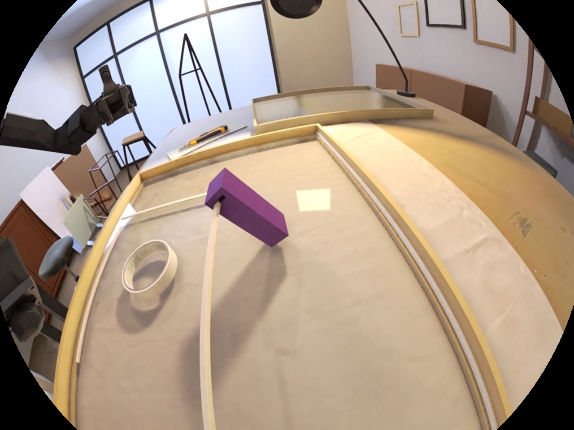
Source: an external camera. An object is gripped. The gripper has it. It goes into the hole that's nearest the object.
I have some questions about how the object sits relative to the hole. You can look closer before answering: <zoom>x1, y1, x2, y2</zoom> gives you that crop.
<zoom>160, 160, 260, 260</zoom>
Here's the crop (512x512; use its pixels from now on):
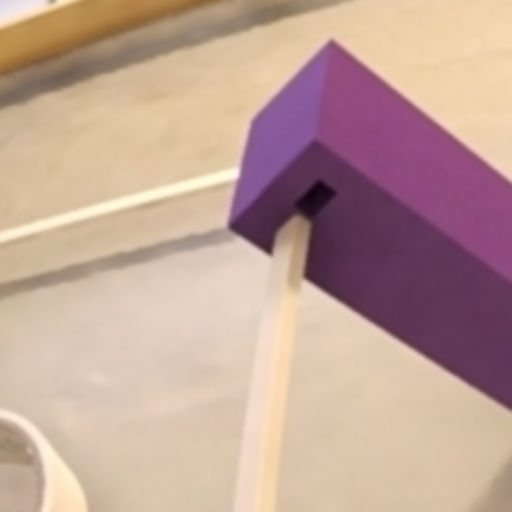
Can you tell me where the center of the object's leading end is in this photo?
[293, 228]
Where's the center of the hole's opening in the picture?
[315, 198]
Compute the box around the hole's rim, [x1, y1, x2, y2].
[292, 178, 338, 218]
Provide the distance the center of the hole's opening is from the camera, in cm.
18.2 cm
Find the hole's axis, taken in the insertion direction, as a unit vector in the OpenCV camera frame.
[-0.17, -0.65, 0.74]
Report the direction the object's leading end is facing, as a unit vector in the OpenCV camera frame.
[-0.16, -0.66, 0.74]
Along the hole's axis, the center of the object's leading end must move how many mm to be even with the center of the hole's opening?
1.4 mm
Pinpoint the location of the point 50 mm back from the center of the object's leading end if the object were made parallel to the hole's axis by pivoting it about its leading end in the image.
[267, 455]
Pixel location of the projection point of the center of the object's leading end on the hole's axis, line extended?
[314, 203]
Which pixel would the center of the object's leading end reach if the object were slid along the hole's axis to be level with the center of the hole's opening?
[294, 223]
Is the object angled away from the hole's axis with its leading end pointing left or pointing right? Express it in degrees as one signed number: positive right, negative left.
1
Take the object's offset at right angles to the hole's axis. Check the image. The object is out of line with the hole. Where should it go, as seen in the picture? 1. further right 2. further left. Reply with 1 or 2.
1
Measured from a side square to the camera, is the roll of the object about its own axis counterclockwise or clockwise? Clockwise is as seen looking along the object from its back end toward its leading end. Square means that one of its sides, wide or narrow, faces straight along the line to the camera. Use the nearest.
Clockwise
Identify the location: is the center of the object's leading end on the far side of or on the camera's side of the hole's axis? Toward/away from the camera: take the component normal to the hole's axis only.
Far side
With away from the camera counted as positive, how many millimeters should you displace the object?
-5.7 mm
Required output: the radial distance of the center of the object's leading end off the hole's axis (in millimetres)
6.5 mm
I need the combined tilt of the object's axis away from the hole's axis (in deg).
1°
